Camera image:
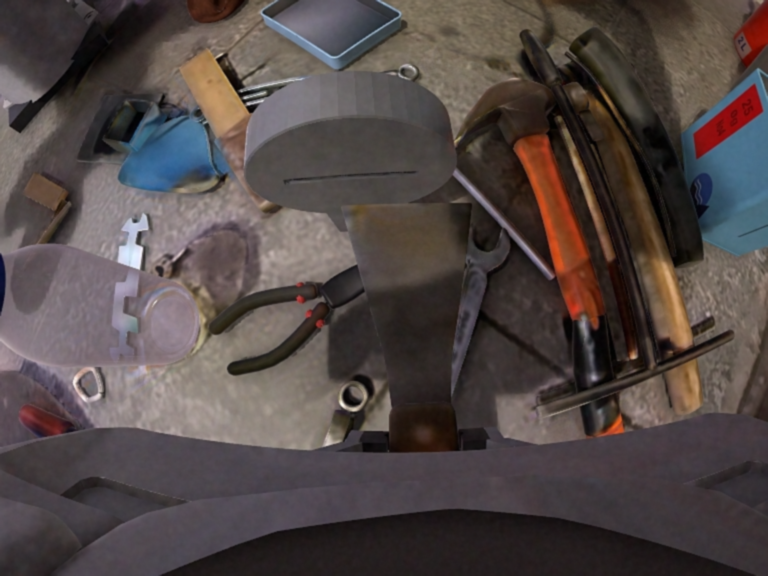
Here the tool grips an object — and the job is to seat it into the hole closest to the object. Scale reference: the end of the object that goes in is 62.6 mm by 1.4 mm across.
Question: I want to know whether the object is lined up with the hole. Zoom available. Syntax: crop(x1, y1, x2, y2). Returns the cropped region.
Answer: crop(200, 90, 590, 480)
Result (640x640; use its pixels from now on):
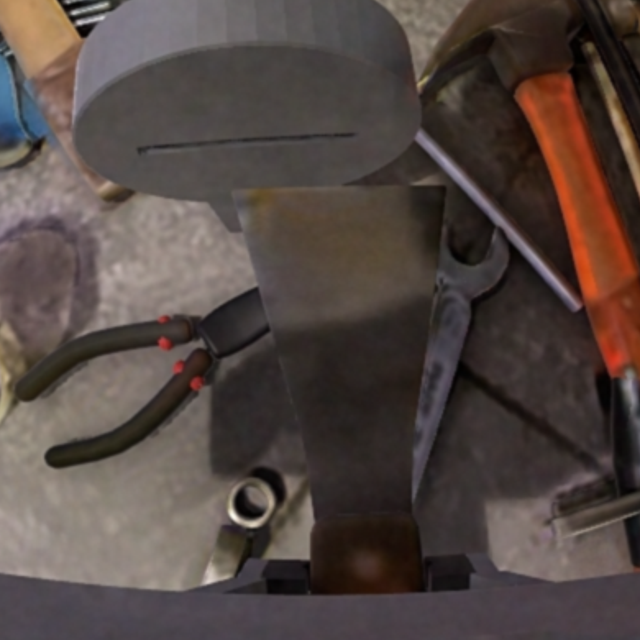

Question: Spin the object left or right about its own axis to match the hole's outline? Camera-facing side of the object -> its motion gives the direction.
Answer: right

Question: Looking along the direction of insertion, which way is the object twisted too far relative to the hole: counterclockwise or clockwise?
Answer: counterclockwise

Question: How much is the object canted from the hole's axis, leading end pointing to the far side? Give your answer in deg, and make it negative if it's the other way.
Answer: 15.7

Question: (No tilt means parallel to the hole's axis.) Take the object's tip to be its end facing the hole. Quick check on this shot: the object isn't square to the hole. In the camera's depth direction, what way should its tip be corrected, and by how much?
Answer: Toward the camera, 15.7°

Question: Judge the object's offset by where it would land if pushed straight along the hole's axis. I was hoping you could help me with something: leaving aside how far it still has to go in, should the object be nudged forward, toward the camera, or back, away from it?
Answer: back

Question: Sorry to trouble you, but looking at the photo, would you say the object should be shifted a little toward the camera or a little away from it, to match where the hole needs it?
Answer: away

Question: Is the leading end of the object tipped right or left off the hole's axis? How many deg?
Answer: right, 2.0°

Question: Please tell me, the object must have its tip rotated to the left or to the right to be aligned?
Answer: To the left.
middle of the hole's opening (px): (247, 142)
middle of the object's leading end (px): (340, 186)
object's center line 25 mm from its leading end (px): (346, 260)
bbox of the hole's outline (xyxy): [135, 133, 359, 155]
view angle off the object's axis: 53.0°
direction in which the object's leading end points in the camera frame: [-0.04, -0.91, 0.42]
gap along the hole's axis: 17.5 mm
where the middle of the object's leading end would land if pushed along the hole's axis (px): (334, 132)
